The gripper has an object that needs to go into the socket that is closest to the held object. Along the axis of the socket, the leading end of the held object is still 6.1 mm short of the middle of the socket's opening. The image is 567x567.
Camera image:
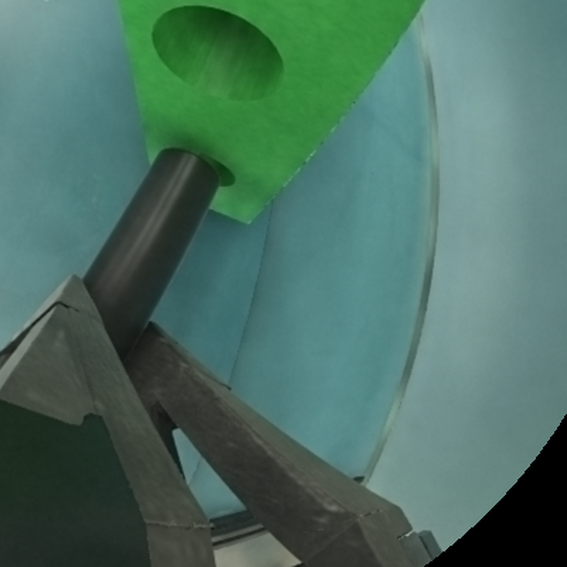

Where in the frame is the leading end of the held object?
(189, 168)
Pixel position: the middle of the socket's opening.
(198, 167)
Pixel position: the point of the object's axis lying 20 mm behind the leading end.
(160, 222)
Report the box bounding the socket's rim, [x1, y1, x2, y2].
[163, 146, 235, 186]
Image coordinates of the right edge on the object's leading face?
(220, 184)
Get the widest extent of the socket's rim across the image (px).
78
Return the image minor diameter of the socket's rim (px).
27
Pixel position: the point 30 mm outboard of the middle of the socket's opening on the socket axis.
(163, 246)
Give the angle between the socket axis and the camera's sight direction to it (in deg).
70
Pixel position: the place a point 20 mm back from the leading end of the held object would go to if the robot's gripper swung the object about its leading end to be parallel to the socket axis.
(162, 226)
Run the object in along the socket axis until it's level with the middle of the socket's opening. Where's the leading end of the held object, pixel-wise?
(196, 152)
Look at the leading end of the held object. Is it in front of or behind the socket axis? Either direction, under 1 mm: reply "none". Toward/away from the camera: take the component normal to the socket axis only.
in front
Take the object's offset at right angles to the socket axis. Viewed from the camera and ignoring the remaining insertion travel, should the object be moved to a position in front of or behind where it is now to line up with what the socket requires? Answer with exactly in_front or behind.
behind
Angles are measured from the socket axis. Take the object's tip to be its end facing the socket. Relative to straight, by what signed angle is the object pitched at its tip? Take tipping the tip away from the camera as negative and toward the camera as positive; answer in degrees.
-7°
